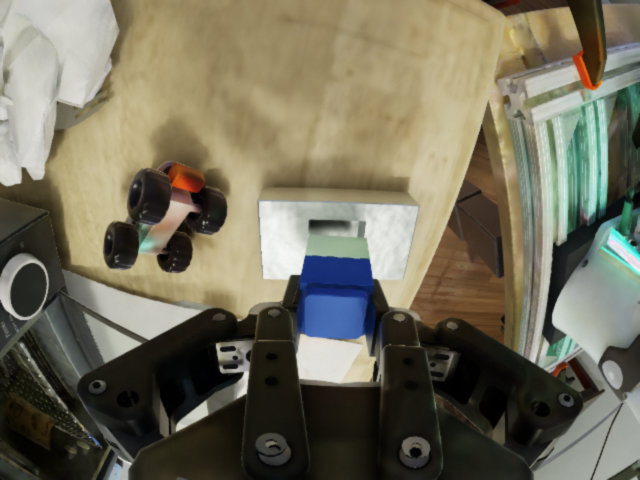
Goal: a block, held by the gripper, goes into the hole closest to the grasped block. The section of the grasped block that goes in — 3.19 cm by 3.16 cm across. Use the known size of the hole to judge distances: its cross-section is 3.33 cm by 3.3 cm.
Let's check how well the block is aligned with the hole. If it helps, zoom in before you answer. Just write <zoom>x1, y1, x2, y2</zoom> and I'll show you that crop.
<zoom>230, 170, 410, 350</zoom>
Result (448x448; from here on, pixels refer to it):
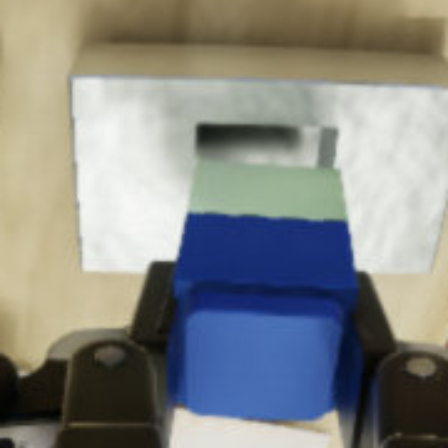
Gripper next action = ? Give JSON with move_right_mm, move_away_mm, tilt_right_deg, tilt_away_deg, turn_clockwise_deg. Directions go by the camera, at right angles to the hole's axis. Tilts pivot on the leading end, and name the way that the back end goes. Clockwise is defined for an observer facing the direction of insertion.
{"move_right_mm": 1.3, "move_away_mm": -2.9, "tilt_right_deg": 6, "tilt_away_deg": 0, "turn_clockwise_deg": 1}
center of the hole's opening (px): (263, 187)
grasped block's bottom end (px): (264, 224)
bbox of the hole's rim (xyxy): [192, 123, 339, 245]
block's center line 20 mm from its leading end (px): (264, 279)
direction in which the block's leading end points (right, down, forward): [0.05, -0.50, 0.87]
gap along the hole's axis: 11.3 mm
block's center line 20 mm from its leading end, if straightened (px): (273, 278)
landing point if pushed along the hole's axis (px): (260, 198)
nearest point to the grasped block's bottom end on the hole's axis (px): (268, 213)
